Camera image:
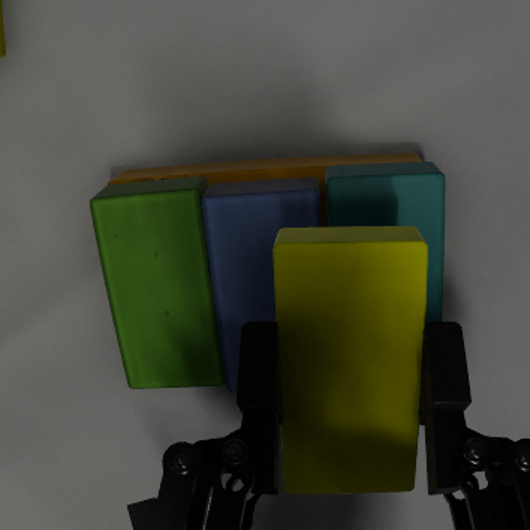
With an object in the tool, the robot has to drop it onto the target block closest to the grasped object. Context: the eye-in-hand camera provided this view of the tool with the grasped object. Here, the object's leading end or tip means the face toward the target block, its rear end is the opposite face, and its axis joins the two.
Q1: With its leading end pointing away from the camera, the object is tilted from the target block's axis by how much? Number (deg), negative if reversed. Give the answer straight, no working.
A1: 6
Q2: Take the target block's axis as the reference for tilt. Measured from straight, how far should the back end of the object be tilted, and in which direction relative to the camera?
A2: 6°, away from the camera
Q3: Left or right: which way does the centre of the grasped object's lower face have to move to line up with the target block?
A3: left
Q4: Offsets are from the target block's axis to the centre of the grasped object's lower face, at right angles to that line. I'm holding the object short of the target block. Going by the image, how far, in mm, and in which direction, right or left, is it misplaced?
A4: 19.9 mm, right
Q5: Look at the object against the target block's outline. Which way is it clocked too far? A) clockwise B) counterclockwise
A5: A
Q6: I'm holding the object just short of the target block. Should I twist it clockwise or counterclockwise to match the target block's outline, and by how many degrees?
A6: Counterclockwise, 2 degrees.
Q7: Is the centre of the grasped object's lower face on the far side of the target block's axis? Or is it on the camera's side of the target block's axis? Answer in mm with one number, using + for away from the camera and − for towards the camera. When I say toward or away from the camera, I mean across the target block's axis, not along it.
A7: 0.5
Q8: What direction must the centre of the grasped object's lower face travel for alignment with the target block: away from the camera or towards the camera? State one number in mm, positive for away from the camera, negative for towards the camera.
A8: -0.5
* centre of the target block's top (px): [269, 299]
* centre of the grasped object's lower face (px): [348, 353]
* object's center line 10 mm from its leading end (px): [350, 372]
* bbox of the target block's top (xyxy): [199, 187, 331, 394]
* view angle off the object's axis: 24°
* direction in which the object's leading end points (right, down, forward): [0.04, -0.34, 0.94]
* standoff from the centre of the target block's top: 28.0 mm
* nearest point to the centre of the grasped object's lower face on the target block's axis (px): [262, 351]
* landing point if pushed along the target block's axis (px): [342, 301]
